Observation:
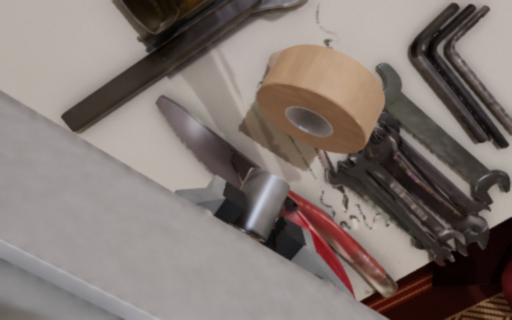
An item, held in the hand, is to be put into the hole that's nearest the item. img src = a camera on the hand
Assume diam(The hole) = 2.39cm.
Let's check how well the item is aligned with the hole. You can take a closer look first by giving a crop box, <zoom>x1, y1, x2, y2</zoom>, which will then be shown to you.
<zoom>180, 90, 380, 290</zoom>
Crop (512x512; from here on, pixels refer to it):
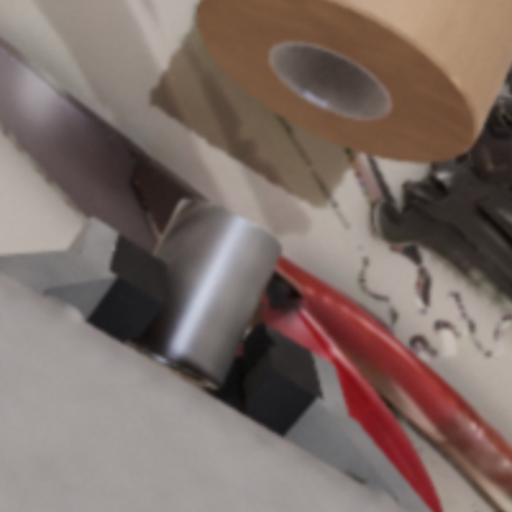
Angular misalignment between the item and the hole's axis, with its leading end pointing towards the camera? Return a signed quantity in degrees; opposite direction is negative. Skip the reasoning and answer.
0
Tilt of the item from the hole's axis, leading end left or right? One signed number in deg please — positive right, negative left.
-3
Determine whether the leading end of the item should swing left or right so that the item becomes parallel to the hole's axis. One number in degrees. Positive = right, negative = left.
3
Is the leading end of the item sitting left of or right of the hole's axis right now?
Left
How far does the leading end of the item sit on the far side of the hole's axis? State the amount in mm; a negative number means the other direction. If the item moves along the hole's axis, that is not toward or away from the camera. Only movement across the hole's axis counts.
-3.9
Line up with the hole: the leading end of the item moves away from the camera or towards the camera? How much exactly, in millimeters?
3.9 mm away
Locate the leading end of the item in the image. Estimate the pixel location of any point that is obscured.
(231, 224)
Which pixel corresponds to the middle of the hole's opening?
(328, 82)
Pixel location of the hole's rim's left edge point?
(272, 53)
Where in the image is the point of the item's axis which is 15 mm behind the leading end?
(195, 301)
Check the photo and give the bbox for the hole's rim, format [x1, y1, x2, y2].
[273, 44, 387, 117]
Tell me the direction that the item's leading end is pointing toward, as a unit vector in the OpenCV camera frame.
[0.43, -0.87, 0.25]
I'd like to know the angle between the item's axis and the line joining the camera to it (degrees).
77
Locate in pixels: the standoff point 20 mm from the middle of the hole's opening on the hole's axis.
(281, 170)
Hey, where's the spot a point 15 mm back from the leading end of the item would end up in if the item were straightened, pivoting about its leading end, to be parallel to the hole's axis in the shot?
(190, 299)
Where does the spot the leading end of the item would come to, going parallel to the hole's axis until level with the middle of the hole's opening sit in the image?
(316, 66)
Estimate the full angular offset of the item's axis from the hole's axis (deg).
3
